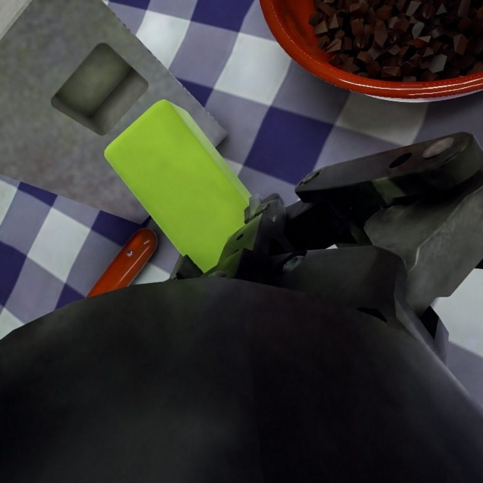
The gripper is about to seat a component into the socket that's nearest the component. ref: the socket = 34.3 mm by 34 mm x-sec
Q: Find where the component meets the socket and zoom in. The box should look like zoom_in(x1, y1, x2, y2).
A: zoom_in(30, 0, 310, 280)
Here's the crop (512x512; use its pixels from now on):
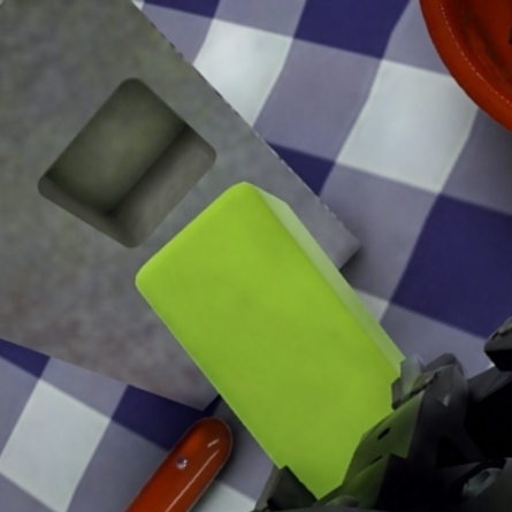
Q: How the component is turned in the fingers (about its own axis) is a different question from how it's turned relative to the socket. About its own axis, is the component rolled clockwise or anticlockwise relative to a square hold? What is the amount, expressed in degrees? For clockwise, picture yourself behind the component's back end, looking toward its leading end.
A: Anticlockwise, 1°
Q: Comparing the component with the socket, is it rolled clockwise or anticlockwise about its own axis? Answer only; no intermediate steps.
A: Anticlockwise
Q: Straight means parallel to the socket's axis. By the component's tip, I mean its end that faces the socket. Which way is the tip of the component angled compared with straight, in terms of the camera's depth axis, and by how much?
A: Toward the camera, 26°
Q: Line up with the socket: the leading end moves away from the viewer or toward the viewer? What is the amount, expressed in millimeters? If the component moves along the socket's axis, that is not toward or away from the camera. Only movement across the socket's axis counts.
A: Toward, 1.8 mm
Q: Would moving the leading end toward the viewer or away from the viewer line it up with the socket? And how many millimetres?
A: Toward, 1.8 mm
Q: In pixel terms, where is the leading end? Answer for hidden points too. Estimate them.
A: (209, 234)
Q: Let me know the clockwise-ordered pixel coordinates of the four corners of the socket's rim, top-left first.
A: (131, 71), (222, 155), (134, 252), (30, 189)
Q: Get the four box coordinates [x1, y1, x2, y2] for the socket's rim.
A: [30, 71, 222, 252]
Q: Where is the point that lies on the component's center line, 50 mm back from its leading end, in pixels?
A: (344, 408)
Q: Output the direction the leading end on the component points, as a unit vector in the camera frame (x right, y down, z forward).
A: [-0.61, -0.79, -0.06]
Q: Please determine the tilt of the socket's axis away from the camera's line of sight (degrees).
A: 41°
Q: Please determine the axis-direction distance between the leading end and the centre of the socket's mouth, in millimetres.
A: 28.3 mm
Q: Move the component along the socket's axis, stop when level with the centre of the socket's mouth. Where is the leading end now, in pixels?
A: (150, 165)
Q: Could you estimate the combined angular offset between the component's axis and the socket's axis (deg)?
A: 26°
